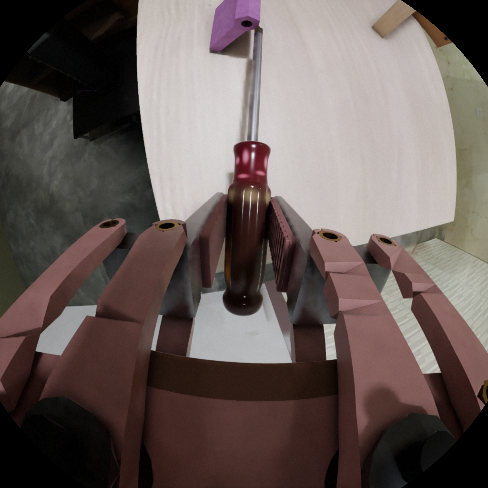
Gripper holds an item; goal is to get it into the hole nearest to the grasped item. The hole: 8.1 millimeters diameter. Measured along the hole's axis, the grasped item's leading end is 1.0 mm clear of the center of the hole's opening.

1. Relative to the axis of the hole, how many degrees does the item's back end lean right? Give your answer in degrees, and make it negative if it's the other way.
-1

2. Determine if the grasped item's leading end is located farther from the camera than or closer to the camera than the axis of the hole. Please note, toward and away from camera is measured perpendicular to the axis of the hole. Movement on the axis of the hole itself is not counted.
Farther

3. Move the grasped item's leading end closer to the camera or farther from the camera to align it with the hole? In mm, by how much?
3 mm closer

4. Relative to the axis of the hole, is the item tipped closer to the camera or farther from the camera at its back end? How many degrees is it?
10° closer

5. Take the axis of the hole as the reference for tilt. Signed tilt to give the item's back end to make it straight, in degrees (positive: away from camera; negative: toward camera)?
+10°
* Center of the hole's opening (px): (246, 23)
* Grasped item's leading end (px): (258, 27)
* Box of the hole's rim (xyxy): [240, 20, 252, 27]
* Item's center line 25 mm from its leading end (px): (257, 47)
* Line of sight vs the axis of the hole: 46°
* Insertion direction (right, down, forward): [0.05, -0.94, -0.33]
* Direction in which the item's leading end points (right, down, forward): [0.06, -0.99, -0.16]
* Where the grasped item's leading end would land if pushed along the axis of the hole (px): (258, 27)
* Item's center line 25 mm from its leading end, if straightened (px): (257, 51)
